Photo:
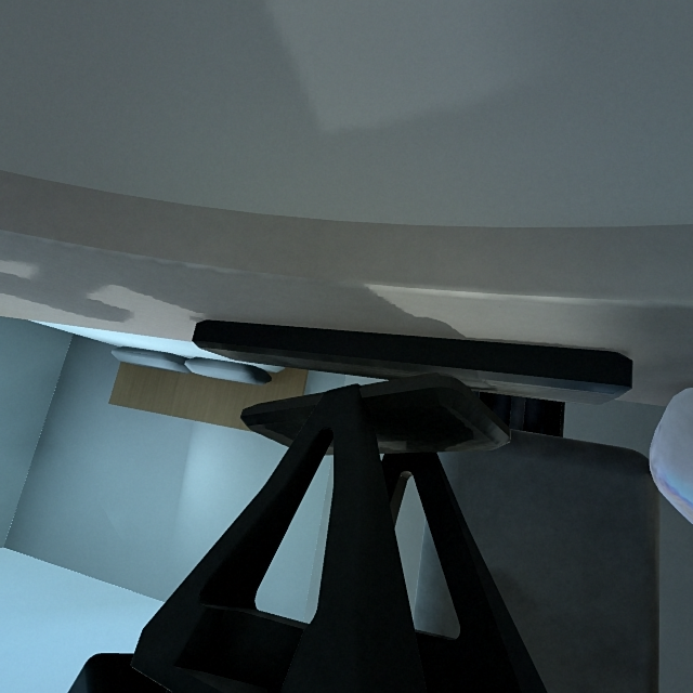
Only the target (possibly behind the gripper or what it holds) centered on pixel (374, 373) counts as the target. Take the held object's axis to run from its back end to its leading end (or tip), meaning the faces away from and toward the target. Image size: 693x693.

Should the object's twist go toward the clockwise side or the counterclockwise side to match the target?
clockwise

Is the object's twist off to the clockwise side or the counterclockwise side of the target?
counterclockwise

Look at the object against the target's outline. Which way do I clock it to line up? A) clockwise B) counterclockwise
A

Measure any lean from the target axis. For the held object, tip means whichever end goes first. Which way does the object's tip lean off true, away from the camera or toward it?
Away

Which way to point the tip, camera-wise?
Toward the camera.

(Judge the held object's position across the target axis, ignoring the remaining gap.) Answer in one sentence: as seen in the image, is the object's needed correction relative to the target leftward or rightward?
Its needed correction is rightward.

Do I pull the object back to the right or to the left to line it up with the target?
right
